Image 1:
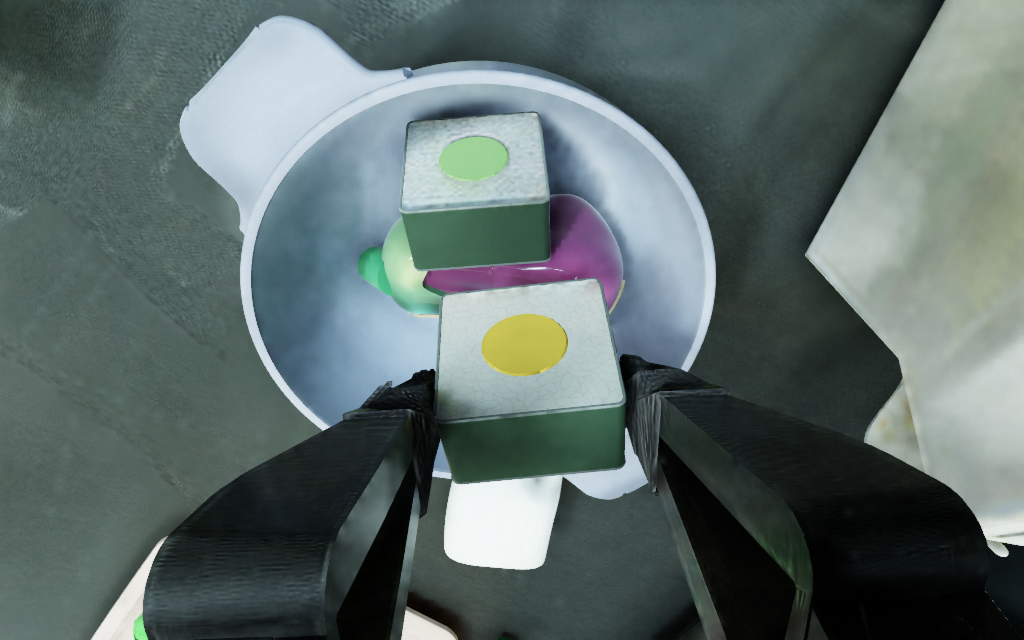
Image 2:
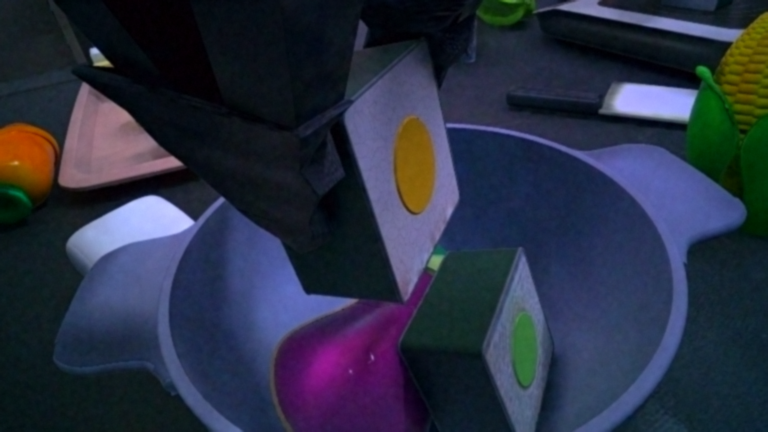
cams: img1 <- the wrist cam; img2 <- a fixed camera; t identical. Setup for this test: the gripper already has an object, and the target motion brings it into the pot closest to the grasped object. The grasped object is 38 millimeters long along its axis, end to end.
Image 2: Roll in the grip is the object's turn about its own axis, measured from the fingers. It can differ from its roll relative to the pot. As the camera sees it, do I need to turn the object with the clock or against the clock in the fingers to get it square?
with
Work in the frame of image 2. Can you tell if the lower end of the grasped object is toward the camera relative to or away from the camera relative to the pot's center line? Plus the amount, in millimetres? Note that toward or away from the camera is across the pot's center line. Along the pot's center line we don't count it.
toward, 9.4 mm
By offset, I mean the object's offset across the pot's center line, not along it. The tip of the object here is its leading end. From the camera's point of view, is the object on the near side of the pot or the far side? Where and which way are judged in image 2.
The near side.
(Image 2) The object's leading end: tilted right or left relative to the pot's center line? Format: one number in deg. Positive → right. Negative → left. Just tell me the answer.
9
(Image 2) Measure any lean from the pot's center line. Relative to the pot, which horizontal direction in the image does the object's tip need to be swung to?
Left
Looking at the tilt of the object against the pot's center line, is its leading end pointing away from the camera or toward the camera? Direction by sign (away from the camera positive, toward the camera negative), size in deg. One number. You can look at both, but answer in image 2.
-5
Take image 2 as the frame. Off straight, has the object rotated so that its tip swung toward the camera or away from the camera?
Toward the camera
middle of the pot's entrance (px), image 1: (482, 313)
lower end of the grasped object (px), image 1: (524, 318)
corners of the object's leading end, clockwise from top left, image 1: (440, 293), (600, 276), (601, 342), (455, 357)
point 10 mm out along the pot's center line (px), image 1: (482, 335)
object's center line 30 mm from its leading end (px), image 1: (532, 416)
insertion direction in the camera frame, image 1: [-0.03, -0.54, 0.84]
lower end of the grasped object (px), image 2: (390, 244)
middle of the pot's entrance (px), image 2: (407, 234)
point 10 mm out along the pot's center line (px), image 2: (404, 200)
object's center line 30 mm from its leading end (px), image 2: (350, 116)
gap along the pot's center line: 5.1 mm
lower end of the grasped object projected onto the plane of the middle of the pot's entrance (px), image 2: (393, 262)
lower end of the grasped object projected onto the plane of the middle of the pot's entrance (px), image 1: (523, 307)
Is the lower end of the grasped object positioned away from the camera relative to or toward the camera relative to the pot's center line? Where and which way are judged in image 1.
toward
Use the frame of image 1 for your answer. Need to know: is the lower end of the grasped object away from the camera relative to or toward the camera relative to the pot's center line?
toward
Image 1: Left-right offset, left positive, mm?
-10.2 mm
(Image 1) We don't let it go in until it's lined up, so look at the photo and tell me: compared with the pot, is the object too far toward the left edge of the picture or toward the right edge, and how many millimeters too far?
Toward the right edge, 10.2 mm
